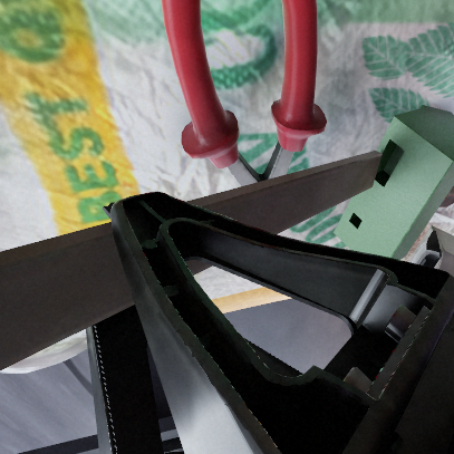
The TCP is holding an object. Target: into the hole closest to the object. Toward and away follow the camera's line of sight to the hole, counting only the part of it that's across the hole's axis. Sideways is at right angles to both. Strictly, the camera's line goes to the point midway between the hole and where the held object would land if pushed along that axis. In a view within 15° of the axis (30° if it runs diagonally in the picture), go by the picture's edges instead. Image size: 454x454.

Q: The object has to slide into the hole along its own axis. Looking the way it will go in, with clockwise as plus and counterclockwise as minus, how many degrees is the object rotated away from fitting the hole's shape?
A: -15°
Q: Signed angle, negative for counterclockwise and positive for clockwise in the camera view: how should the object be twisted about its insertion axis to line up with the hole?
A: 15°
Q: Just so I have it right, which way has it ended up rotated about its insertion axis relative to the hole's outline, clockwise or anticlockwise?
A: Anticlockwise
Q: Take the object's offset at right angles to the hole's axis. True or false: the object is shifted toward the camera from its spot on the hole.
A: False
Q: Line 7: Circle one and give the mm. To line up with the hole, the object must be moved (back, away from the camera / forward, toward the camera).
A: Forward, toward the camera, 5.7 mm
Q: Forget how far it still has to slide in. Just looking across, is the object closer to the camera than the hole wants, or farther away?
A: farther away
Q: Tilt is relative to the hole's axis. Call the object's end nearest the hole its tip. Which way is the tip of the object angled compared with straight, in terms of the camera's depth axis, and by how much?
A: Away from the camera, 11°
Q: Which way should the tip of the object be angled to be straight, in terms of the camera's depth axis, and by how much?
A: Toward the camera, 11°
